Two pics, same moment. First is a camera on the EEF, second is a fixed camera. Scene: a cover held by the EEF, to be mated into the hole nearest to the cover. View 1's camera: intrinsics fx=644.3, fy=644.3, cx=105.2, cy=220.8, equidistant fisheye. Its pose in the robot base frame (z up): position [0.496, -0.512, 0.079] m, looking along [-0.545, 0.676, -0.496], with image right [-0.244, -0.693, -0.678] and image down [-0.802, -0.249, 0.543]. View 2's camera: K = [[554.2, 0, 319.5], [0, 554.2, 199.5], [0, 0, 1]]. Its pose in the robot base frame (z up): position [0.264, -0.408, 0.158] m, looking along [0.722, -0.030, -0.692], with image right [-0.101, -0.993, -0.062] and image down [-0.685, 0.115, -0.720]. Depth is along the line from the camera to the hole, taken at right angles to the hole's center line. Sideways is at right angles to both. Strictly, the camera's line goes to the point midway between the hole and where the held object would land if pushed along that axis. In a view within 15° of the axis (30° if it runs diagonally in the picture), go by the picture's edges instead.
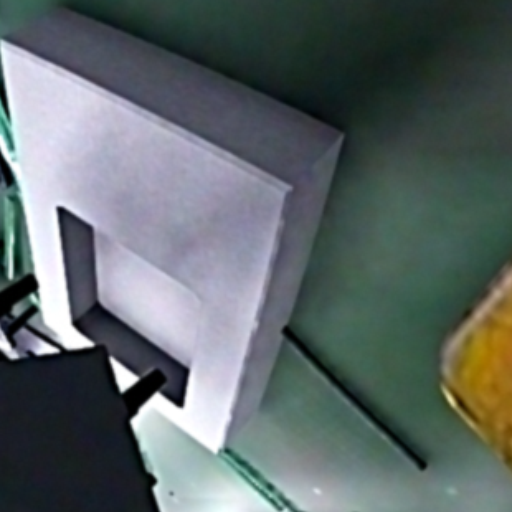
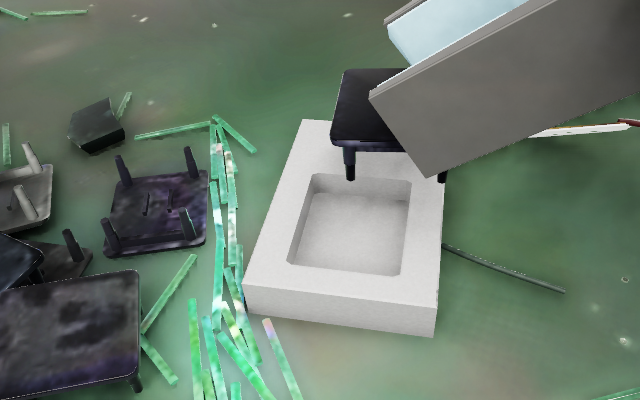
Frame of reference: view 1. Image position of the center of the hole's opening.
(124, 315)
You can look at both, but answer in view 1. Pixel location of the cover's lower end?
(97, 386)
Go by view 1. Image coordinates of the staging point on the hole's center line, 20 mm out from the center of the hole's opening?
(61, 372)
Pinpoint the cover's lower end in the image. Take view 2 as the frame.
(398, 146)
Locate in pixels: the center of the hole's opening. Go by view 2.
(352, 219)
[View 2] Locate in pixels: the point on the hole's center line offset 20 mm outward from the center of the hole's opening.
(351, 177)
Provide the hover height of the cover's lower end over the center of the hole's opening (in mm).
22.9 mm
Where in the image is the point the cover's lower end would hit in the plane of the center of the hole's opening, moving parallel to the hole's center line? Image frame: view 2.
(396, 195)
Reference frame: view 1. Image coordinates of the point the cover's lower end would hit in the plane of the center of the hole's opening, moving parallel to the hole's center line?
(176, 310)
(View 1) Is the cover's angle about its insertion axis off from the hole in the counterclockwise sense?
Yes.
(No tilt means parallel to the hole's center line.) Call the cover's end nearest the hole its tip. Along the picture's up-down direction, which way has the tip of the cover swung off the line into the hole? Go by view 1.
Downward
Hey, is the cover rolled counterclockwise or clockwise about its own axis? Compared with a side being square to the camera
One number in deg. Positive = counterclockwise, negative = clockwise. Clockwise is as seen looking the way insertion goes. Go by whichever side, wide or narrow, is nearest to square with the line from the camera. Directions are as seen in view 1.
26
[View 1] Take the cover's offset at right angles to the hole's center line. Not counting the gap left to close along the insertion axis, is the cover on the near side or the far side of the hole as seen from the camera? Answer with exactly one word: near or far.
near
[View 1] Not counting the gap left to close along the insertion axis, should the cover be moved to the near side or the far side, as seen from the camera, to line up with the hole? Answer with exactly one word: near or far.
far
